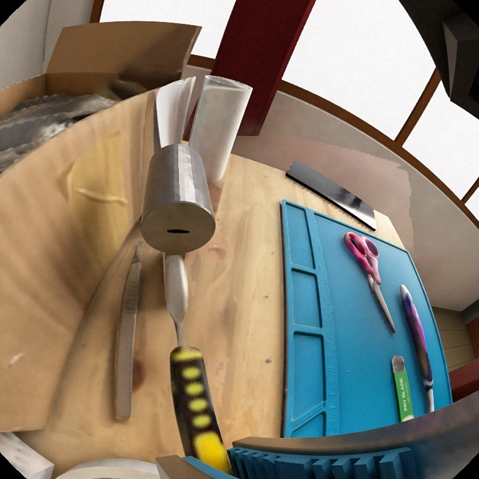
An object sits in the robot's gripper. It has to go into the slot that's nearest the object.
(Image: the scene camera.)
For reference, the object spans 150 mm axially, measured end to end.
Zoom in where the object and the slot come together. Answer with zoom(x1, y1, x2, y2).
zoom(100, 160, 250, 310)
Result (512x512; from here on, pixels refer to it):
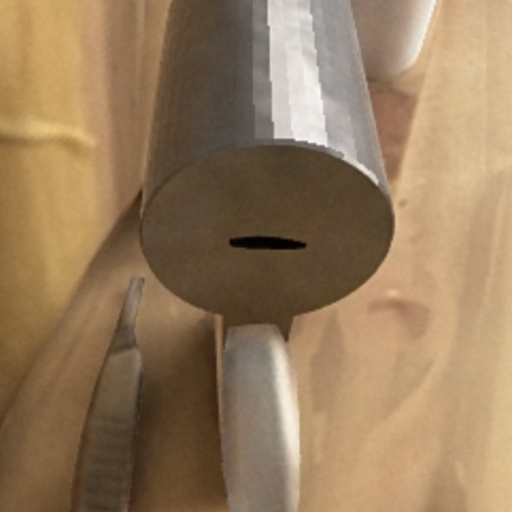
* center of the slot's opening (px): [268, 242]
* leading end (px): [253, 325]
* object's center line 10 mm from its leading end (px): [260, 400]
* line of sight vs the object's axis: 51°
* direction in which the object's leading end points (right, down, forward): [-0.25, -0.73, 0.64]
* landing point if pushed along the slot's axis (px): [250, 270]

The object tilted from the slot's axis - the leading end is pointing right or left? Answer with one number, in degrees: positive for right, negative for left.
-1

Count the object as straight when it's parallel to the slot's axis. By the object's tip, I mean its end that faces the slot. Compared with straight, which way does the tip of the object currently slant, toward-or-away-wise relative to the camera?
Away from the camera

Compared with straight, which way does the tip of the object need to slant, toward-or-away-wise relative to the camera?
Toward the camera

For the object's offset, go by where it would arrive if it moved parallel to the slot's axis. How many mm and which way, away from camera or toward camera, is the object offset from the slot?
4.6 mm away from the camera.

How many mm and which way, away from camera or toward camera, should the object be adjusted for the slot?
4.6 mm toward the camera.
